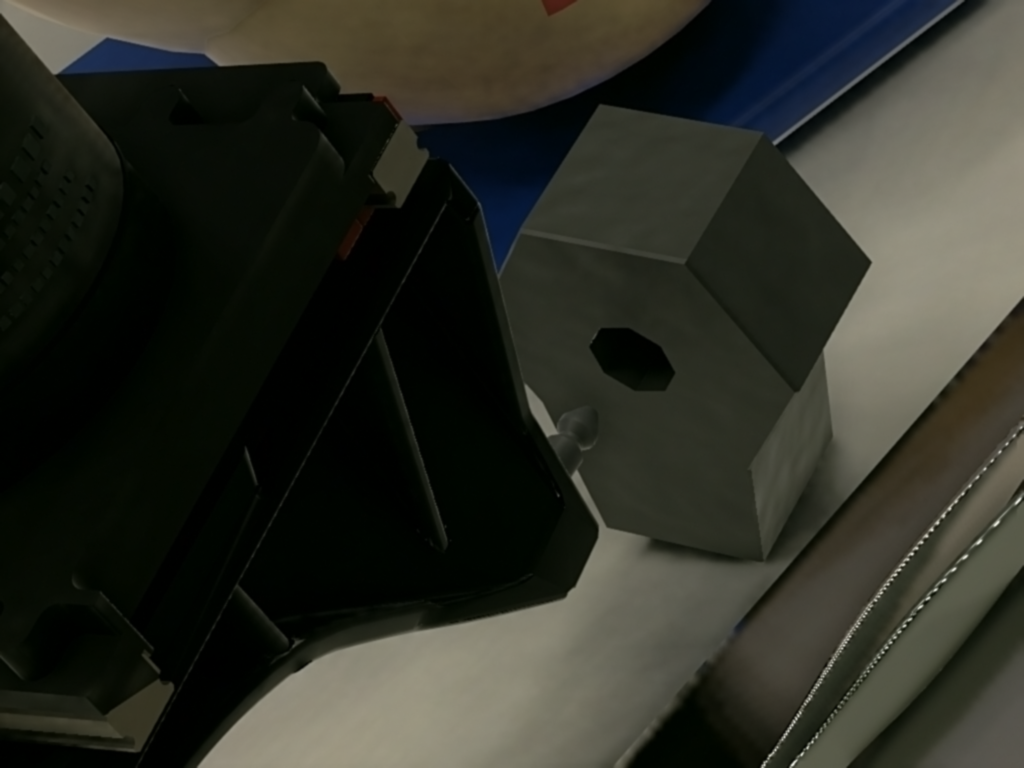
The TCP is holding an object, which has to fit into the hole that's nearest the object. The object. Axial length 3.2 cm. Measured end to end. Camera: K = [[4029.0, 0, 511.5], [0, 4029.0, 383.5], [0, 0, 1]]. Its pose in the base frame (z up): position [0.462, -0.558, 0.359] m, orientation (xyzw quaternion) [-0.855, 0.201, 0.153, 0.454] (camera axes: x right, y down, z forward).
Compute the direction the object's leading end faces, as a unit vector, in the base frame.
[0.70, 0.72, -0.04]

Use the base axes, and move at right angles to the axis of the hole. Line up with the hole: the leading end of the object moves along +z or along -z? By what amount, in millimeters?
1.4 mm +z

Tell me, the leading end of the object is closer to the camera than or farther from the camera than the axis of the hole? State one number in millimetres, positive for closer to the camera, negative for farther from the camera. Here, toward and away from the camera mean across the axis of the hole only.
-3.4

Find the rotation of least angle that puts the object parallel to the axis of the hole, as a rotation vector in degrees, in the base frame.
[2, -1, 2]

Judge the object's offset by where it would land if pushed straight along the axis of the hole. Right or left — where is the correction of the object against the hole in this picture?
Right

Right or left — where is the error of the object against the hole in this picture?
Left

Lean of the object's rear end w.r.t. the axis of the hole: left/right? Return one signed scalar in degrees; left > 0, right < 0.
2.9

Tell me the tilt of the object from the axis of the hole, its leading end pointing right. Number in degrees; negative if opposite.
2.9

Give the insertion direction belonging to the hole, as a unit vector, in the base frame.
[0.67, 0.74, 0.00]

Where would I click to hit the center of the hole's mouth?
(632, 359)

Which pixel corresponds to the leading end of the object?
(591, 410)

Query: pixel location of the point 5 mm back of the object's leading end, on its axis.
(574, 434)

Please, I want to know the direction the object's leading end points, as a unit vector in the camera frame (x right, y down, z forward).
[0.48, -0.67, 0.57]

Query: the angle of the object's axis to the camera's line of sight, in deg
55.2

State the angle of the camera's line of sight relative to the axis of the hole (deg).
54.4

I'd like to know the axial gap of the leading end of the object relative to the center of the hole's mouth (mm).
8.9

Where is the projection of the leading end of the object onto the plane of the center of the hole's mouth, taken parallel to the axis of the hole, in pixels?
(617, 367)
